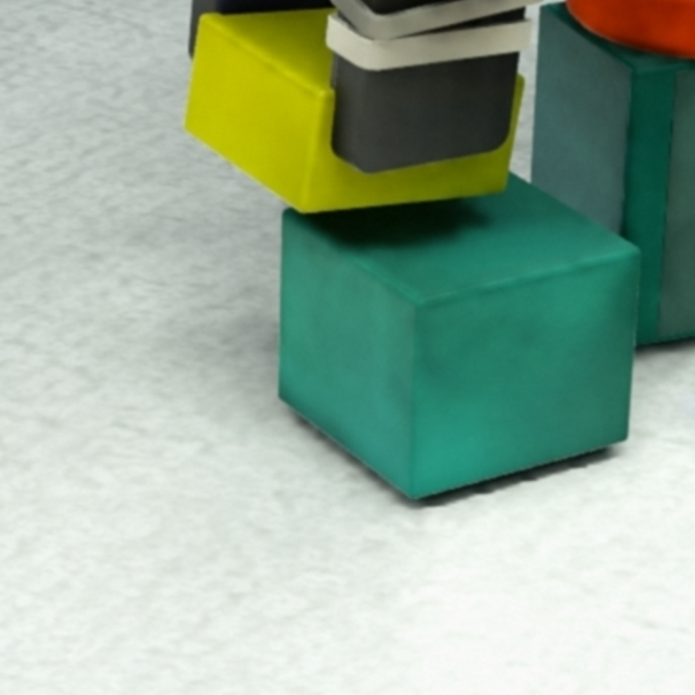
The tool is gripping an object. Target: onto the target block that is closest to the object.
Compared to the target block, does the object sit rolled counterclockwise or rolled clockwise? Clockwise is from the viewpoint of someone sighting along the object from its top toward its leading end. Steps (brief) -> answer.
Across its leading end, its midline runs from [238, 172] to [443, 153]
Matched to the target block, that would run from [236, 170] to [445, 155]
So it's rolled about 2° counterclockwise
Answer: Counterclockwise
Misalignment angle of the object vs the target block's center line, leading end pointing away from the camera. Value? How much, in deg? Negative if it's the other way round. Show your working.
If it were straight, the object would be seen about 68° from end-on
It's seen about 70° from end-on
Its top leans 70 - 68 = 2° away from the camera, so its leading end points towards the camera
Answer: -2
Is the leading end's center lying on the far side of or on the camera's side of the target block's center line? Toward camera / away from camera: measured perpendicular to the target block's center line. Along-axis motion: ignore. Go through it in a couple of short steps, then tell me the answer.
Leading end at [343, 162], target block at [459, 227]
Gap along the axis ≈ 5.9 mm
Pushed straight on, it lands at [341, 208]
Its miss has a component of 14.7 px away from the camera
Scale that way ≈ 3.31 px/mm
Offset = 14.7 / 3.31 = 4.4 mm
Answer: Far side
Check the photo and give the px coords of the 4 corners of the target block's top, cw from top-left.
[277, 206], [497, 159], [645, 247], [418, 301]
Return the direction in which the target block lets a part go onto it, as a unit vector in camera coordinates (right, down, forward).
[-0.03, 0.91, 0.40]
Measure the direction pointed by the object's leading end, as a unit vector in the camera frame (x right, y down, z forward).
[-0.16, 0.92, 0.37]
